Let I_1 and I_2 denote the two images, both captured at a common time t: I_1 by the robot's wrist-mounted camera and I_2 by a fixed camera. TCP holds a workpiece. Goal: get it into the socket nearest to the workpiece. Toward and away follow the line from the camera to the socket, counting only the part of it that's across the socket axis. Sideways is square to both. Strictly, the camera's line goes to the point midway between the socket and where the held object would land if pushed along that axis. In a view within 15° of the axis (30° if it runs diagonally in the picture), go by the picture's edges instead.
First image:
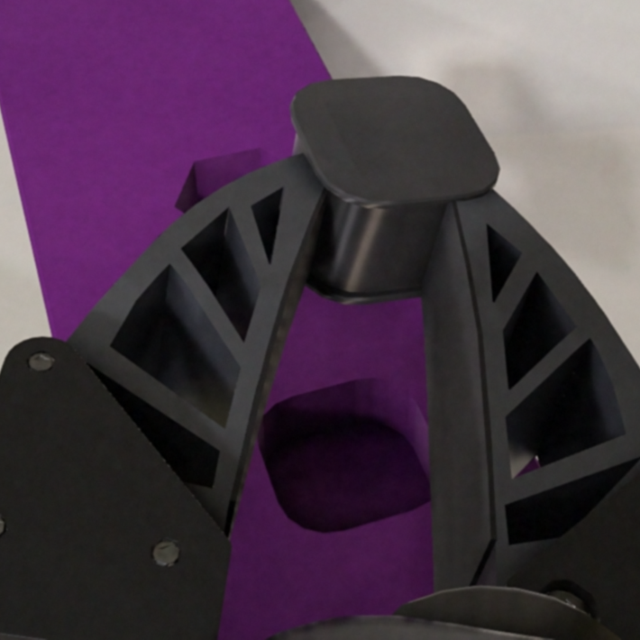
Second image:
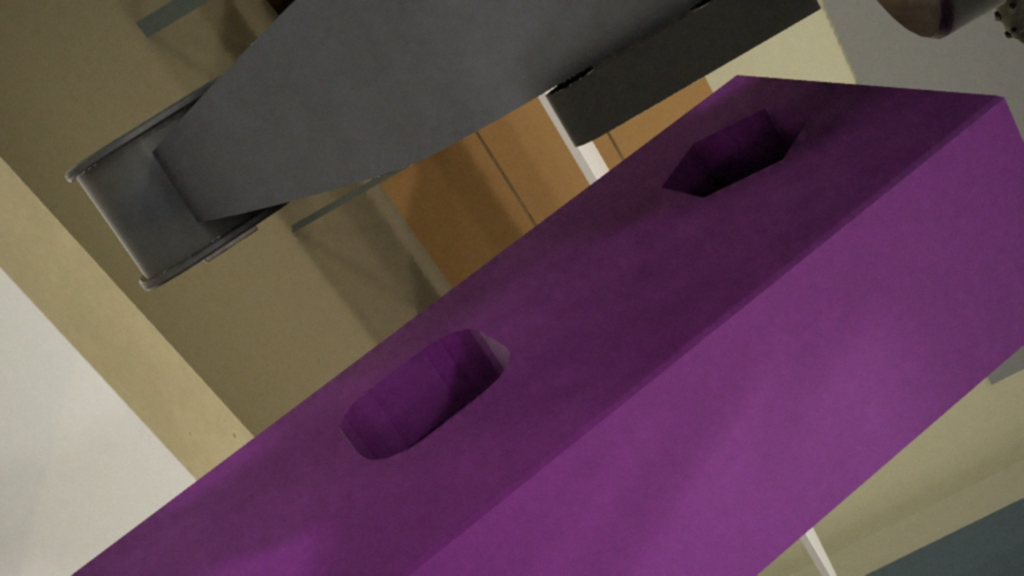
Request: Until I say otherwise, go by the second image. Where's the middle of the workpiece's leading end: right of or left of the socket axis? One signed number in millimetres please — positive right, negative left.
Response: -11.6
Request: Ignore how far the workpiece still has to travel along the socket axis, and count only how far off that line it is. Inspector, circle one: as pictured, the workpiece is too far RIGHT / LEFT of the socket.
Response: Left
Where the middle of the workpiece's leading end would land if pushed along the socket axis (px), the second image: (354, 423)
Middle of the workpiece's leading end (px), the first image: (367, 241)
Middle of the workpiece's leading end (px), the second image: (226, 244)
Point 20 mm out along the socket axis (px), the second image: (354, 290)
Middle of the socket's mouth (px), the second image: (422, 391)
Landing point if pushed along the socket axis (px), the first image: (364, 390)
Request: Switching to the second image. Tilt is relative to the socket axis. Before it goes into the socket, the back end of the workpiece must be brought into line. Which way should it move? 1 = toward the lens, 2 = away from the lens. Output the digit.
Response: 1
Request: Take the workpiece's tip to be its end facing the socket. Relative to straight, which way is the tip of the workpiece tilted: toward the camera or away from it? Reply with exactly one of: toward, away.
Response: toward
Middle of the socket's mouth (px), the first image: (350, 451)
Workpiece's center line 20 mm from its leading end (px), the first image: (394, 140)
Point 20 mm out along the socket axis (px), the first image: (351, 372)
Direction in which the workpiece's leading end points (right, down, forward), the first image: [-0.20, 0.73, 0.65]
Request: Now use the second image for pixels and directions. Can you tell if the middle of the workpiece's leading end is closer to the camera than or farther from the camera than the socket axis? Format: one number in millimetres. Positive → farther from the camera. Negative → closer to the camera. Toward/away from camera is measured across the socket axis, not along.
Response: 5.2
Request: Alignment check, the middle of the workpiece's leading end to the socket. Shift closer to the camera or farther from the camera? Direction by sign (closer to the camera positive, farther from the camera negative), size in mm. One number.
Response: 5.2
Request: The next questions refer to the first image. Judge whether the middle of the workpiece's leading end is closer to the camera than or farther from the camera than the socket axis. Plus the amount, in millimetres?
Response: Farther, 12.5 mm
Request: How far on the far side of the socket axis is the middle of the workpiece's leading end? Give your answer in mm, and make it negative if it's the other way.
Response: 12.5
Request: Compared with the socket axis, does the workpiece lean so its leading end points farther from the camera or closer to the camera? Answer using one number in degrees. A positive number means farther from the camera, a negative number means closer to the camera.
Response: -1
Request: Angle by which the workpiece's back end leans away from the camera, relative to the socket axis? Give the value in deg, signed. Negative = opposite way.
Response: 1
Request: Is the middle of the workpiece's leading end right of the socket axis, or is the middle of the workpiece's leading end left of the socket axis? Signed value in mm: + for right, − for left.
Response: 2.2
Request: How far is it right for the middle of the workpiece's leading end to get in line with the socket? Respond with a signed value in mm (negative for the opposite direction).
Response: -2.2
